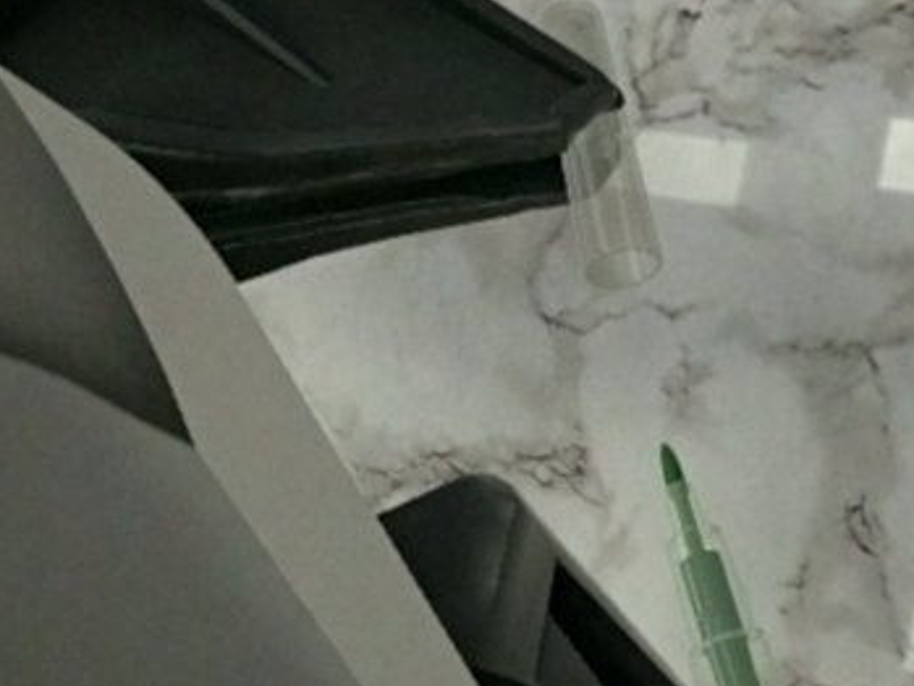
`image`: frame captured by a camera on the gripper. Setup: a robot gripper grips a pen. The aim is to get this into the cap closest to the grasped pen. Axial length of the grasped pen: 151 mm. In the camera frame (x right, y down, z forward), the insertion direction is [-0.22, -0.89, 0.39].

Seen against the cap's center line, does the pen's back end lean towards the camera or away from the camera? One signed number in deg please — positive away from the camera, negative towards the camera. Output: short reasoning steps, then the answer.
Leading end at (663, 442)
30 mm back along its center line: (733, 666)
If it were straight, that would be at (714, 671)
The difference has a component of 0.0 px towards the camera
At about 1.97 px/mm, that's 0.0 / 1.97 = 0.0 mm
Its back end leans asin(0.0 / 30) = 0° that way
So: 0

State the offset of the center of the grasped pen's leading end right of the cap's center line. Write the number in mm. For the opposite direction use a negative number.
0.1

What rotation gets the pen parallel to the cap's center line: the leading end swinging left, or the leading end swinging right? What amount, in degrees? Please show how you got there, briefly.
Leading end at (663, 442)
30 mm back along its center line: (733, 666)
If it were straight, that would be at (714, 671)
The difference has a component of 19.1 px right
At about 8.48 px/mm, that's 19.1 / 8.48 = 2.3 mm
Its back end leans asin(2.3 / 30) = 4° that way, so its leading end points left
So: 4° right

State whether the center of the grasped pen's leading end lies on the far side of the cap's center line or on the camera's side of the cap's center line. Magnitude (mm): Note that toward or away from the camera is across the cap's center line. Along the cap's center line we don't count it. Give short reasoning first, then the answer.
Leading end at (663, 442), cap at (624, 268)
Gap along the axis ≈ 22.1 mm
Pushed straight in, it lands at (630, 292)
Its miss has a component of 24.3 px away from the camera
Scale that way ≈ 3.76 px/mm
Offset = 24.3 / 3.76 = 6.5 mm
So: 6.5 mm to the far side
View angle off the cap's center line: 60°
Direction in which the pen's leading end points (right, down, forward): [-0.29, -0.87, 0.39]
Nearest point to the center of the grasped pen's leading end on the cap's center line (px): (658, 423)
